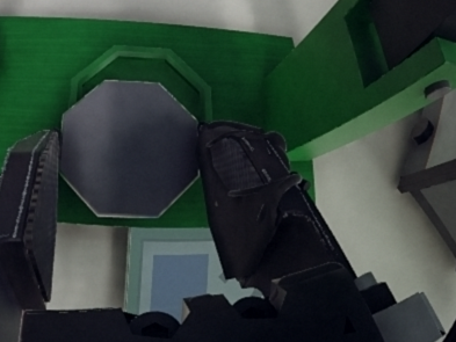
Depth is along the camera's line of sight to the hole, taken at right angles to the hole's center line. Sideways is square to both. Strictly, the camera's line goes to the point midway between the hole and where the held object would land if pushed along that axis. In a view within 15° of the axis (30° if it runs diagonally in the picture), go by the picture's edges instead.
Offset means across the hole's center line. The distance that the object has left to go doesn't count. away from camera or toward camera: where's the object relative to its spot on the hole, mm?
toward camera, 17.4 mm

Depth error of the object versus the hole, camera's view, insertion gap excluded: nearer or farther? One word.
nearer

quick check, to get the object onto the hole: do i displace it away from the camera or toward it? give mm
away from the camera, 17.4 mm
